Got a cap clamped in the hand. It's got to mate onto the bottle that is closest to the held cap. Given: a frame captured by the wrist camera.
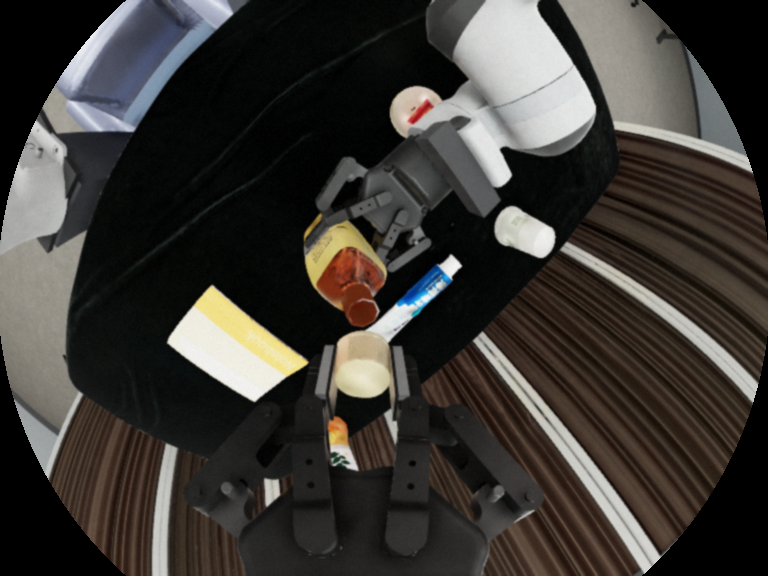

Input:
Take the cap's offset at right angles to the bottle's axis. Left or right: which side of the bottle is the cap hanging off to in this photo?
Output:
left
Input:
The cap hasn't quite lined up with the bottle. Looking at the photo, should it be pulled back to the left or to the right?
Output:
It should be pulled back to the right.
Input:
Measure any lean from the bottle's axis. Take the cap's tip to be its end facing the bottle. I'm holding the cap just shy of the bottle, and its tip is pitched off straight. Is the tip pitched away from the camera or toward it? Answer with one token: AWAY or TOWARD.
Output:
AWAY
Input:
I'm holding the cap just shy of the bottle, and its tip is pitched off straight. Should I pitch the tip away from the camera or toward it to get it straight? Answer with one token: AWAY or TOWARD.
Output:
TOWARD
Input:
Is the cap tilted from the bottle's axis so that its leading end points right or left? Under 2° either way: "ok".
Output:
right
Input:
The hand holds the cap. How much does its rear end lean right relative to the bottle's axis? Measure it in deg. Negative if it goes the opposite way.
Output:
-13
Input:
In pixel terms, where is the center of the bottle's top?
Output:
(362, 313)
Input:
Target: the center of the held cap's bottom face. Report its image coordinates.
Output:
(363, 350)
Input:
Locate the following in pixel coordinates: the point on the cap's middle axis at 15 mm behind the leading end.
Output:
(362, 367)
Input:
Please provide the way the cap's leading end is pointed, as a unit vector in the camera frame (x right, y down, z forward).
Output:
[-0.05, -0.44, 0.90]
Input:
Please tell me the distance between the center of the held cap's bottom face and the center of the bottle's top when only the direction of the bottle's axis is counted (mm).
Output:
37.1
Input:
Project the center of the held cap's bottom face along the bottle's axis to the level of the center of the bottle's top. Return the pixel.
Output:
(351, 315)
